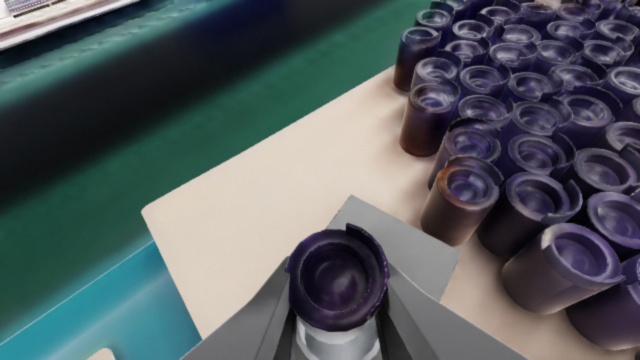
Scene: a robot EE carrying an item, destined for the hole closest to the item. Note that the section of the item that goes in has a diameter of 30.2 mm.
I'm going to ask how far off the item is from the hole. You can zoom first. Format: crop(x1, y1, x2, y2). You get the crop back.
crop(220, 170, 410, 360)
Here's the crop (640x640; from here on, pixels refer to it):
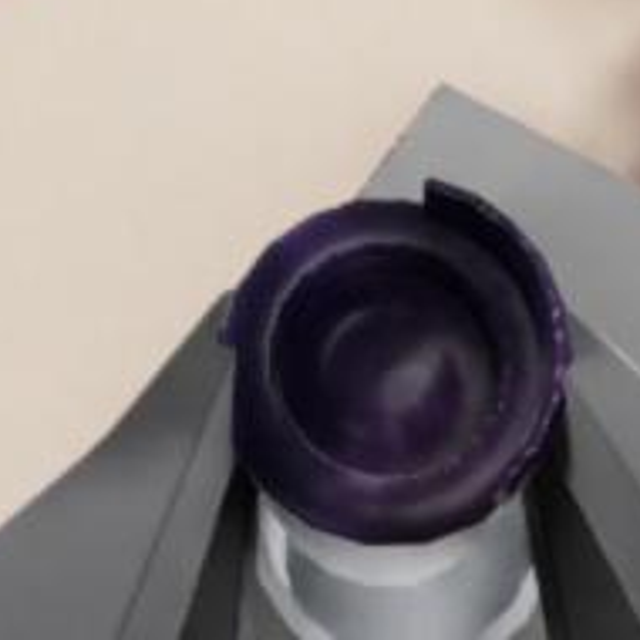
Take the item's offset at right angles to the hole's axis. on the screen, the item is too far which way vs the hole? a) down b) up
b
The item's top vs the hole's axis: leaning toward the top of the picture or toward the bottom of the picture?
down
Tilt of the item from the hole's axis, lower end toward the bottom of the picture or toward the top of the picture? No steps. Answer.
up
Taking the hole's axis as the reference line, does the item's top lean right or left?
right
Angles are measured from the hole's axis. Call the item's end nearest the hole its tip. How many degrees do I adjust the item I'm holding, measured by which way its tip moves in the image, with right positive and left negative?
2°
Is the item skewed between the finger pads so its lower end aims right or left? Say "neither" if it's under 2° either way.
neither
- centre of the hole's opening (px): (400, 497)
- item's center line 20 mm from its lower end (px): (384, 412)
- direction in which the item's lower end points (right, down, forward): [0.03, 0.52, 0.85]
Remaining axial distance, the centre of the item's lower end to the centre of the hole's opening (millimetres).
Unclear when looking along the axis: about 0 to 16 mm. A side view would help.
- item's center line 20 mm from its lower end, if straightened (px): (379, 396)
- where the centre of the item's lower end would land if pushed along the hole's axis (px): (385, 467)
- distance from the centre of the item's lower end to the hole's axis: 4.2 mm
